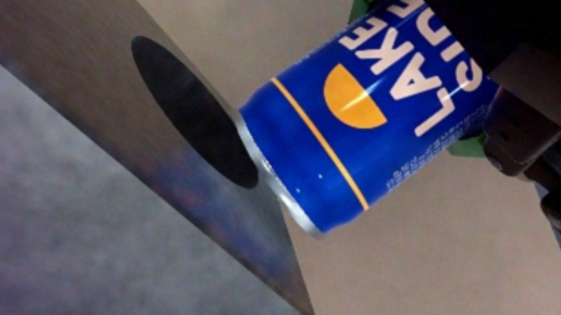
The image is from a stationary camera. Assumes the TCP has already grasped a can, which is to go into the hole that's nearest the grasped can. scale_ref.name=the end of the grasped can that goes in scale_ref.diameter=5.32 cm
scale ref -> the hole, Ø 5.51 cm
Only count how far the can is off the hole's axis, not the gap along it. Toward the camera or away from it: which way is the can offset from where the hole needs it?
Away
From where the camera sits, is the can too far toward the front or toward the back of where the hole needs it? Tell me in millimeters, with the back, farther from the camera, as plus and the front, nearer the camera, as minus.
+12.0 mm
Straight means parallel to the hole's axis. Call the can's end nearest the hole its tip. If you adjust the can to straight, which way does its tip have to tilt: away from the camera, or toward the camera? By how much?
Away from the camera, 6 degrees
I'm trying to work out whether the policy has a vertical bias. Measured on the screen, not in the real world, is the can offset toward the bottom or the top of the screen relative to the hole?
Bottom
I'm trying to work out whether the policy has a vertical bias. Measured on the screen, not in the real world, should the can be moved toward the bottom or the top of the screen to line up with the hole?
Top
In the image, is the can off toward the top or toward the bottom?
Bottom
